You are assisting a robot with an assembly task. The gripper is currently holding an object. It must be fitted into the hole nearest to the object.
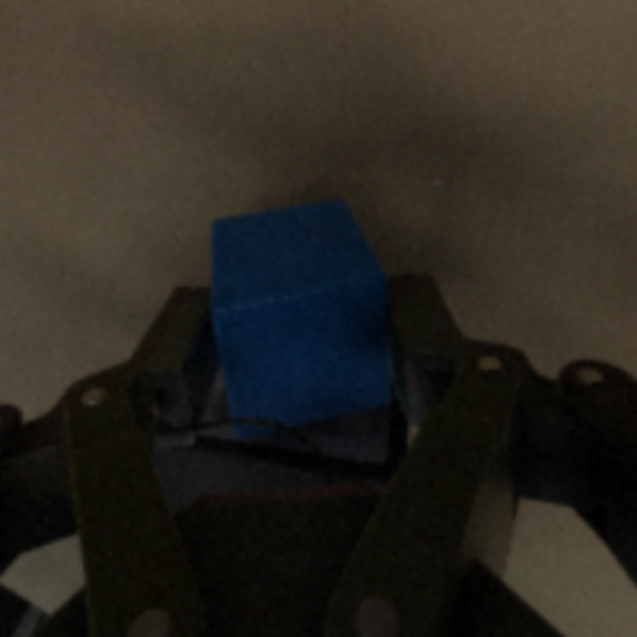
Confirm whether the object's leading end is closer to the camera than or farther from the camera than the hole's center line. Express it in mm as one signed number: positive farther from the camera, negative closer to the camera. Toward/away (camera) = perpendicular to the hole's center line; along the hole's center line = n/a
-2.0

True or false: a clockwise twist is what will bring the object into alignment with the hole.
True

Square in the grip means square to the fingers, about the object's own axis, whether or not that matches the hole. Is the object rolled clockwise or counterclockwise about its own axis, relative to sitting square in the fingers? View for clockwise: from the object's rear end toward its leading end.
counterclockwise

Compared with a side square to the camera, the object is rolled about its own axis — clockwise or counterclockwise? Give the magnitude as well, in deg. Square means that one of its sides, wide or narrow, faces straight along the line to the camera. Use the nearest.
counterclockwise, 4.9°
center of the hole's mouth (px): (304, 366)
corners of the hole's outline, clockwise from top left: (259, 312), (381, 325), (366, 441), (209, 417)
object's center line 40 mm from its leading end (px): (291, 267)
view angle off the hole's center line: 45.7°
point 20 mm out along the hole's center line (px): (300, 320)
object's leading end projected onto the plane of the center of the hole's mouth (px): (302, 371)
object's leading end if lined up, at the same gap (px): (303, 358)
